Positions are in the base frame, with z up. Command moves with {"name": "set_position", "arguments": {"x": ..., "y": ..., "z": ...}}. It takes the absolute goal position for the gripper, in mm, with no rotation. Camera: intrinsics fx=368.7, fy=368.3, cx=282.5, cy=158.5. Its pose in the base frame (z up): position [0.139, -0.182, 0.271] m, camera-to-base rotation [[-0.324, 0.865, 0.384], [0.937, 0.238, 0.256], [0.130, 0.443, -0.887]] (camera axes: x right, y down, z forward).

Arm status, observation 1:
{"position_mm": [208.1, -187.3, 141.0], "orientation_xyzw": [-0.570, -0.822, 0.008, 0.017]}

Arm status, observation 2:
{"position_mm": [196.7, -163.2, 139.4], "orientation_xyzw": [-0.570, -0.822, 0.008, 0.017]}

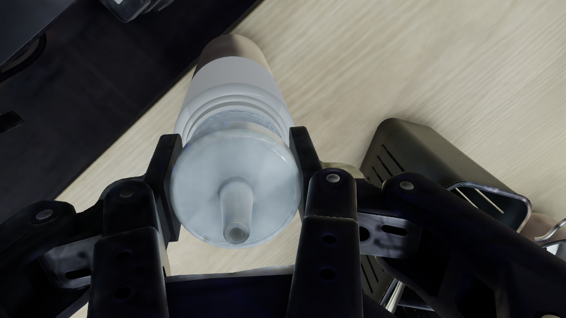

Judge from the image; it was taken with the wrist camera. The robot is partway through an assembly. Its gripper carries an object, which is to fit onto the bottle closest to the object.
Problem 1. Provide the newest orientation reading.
[-0.570, -0.822, 0.008, 0.017]

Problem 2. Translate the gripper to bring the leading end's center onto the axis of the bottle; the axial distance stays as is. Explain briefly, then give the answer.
Now at [196.7, -163.2, 139.4]
Move by [-0.3, 0.3, 0.0]
x: 196.7 - 0.3 = 196.4
y: -163.2 + 0.3 = -162.9
z: 139.4 + 0.0 = 139.4
Final answer: {"name": "set_position", "arguments": {"x": 196.4, "y": -162.9, "z": 139.4}}

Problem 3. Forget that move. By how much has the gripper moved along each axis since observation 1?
[-11.4, 24.1, -1.6]
